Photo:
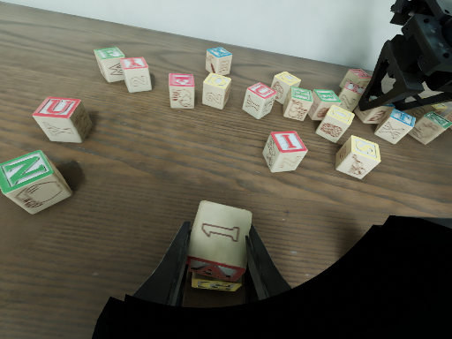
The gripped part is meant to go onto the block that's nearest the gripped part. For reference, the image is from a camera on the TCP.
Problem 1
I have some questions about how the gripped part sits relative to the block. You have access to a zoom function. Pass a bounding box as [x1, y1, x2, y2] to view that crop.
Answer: [160, 210, 280, 330]
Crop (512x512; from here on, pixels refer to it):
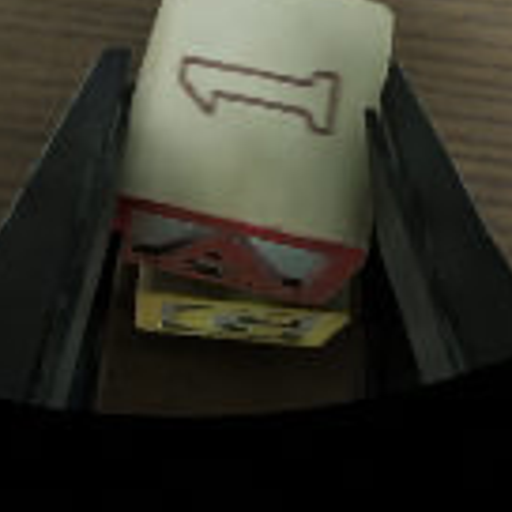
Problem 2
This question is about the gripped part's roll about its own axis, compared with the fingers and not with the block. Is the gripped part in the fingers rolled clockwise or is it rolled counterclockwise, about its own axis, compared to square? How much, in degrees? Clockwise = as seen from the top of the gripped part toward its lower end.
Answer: Clockwise, 10°
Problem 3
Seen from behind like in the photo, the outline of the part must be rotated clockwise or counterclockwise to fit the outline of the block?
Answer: counterclockwise
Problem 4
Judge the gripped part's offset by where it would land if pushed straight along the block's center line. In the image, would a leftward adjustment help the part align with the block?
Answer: No
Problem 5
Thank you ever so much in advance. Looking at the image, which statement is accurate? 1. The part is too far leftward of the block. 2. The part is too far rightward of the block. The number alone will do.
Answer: 1
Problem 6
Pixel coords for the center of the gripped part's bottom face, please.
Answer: (237, 169)
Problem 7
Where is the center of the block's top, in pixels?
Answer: (257, 187)
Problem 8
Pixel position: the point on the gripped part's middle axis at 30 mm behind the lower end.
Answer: (264, 89)
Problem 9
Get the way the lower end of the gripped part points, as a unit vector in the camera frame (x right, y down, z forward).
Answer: [-0.15, 0.62, 0.77]
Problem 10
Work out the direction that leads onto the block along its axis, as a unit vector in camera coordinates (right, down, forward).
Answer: [-0.14, 0.62, 0.77]
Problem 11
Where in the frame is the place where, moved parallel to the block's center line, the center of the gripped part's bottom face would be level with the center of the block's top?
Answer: (236, 173)
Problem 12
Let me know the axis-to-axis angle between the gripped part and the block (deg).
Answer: 1°
